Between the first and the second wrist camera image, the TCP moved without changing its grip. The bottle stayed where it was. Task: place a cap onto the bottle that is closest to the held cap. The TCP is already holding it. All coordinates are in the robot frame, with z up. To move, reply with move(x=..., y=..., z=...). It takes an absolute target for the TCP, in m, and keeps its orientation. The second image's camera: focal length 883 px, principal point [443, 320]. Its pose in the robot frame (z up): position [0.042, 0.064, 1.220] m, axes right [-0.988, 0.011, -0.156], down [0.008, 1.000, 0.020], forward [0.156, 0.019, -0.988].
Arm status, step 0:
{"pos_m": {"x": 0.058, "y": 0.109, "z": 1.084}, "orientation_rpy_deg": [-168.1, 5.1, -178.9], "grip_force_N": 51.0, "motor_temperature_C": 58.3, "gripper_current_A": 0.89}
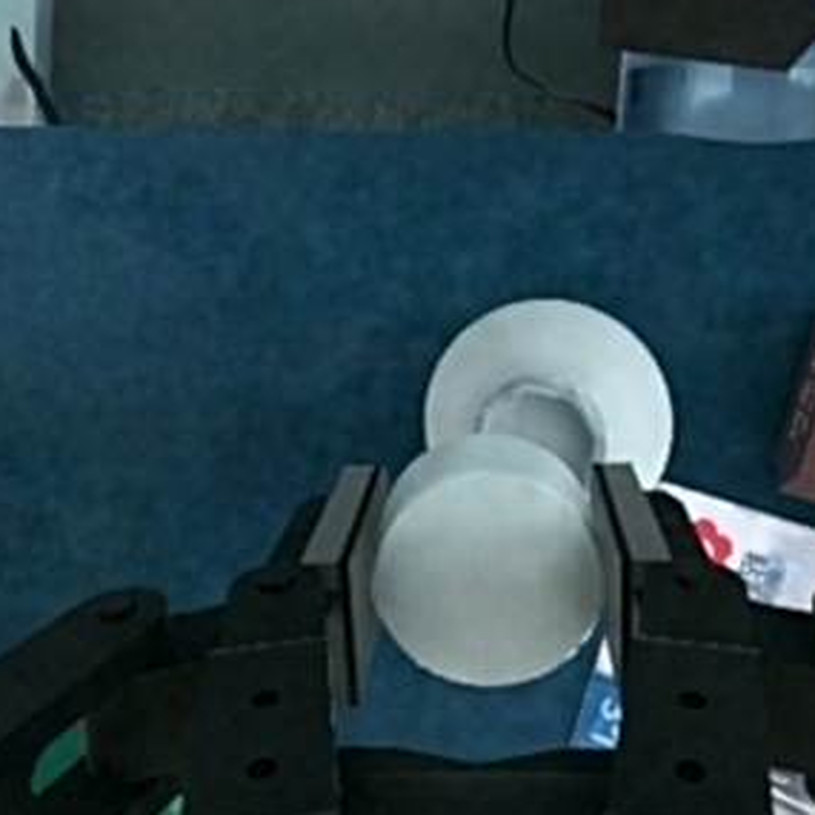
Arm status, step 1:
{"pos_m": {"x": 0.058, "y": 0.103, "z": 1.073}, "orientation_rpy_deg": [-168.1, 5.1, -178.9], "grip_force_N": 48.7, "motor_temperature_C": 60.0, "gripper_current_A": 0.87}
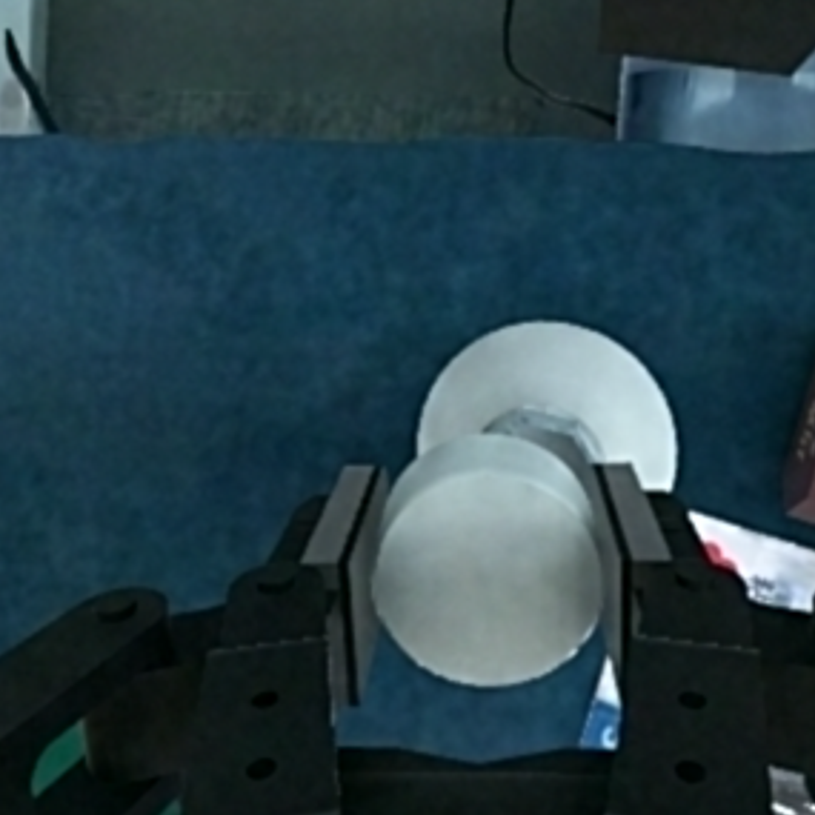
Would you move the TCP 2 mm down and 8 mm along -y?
move(x=0.058, y=0.095, z=1.071)
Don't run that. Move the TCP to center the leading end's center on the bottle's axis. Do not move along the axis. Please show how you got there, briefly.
Now at {"x": 0.058, "y": 0.103, "z": 1.073}
Move by {"x": -0.006, "y": 0.000, "z": 0.000}
x: 0.058 - 0.006 = 0.052
y: 0.103 + 0.000 = 0.103
z: 1.073 + 0.000 = 1.073
Answer: move(x=0.052, y=0.103, z=1.073)
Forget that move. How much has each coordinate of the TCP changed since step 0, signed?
{"x": 0.000, "y": -0.006, "z": -0.011}
